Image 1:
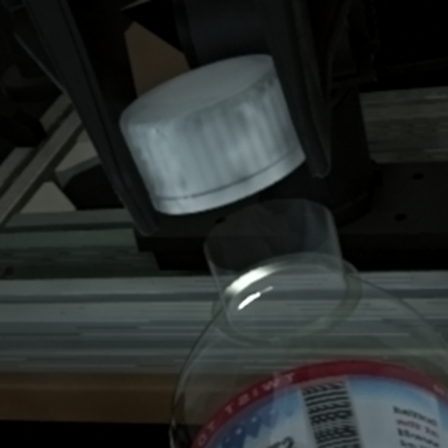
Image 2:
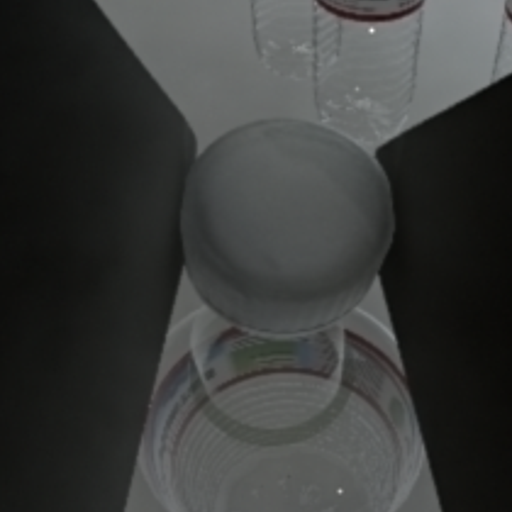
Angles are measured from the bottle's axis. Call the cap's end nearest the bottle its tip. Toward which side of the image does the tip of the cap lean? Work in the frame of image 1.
Right

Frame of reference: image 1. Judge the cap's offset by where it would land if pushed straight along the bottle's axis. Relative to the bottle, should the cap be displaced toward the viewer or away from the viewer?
Away from the viewer

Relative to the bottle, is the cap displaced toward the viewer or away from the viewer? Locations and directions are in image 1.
Toward the viewer

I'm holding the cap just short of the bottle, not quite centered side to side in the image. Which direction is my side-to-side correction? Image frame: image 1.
Rightward.

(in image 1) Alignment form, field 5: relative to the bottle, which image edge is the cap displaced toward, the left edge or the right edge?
Left edge

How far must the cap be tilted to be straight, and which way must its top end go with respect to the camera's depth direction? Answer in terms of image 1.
9.1 degrees, top end toward the camera
